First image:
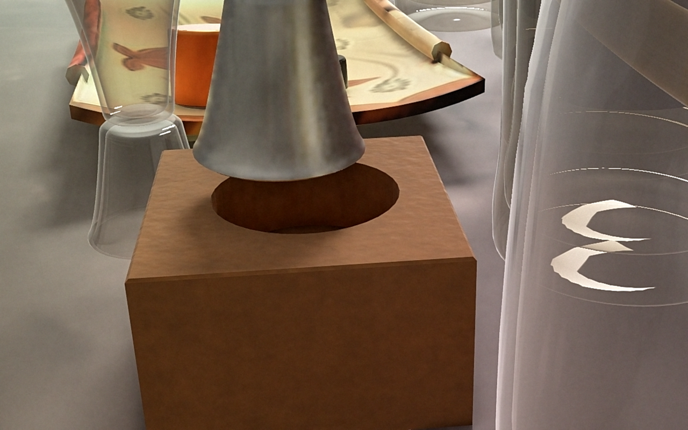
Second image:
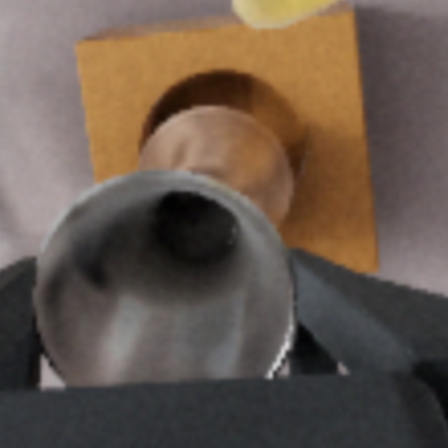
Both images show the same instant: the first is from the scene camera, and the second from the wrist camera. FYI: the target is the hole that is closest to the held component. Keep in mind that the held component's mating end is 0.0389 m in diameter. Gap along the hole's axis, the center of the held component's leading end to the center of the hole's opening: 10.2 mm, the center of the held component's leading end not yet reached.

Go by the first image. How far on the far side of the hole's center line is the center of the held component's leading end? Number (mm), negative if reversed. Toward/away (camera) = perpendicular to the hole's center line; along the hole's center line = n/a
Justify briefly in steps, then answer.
The first image: leading end at [279, 149], hole at [305, 192]
The second image: leading end at [214, 183], hole at [222, 152]
Let g be the gap along the axis, d the offset away from the first image's camera, and s the offset to the right in the first image
s ≈ -5.3 mm
In the first image it looks 10.1 mm out along the axis: 0.92 g + 0.39 d + 0.01 s = 10.1
In the second image it looks 0.7 mm across the axis (right is positive): -0.89 d - 0.47 s = 0.7
Solving: g = 10.2 mm, d = 2.0 mm
Final answer: +2.0
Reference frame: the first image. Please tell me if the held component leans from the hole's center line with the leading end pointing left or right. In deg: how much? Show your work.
Leading end at [279, 149]
30 mm back along its center line: [275, 18]
If it were straight, that would be at [270, 18]
The difference has a component of 4.8 px right
At about 4.68 px/mm, that's 4.8 / 4.68 = 1.0 mm
Its tail end leans asin(1.0 / 30) = 2° that way, so its leading end points left
Final answer: 2 degrees left
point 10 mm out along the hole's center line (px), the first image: [302, 152]
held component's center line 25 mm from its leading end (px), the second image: [203, 207]
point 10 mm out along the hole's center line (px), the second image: [219, 161]
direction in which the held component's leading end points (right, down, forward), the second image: [0.04, -0.14, 0.99]
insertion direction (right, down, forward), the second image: [0.05, -0.17, 0.98]
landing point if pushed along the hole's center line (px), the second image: [217, 173]
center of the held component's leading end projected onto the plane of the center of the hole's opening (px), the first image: [282, 191]
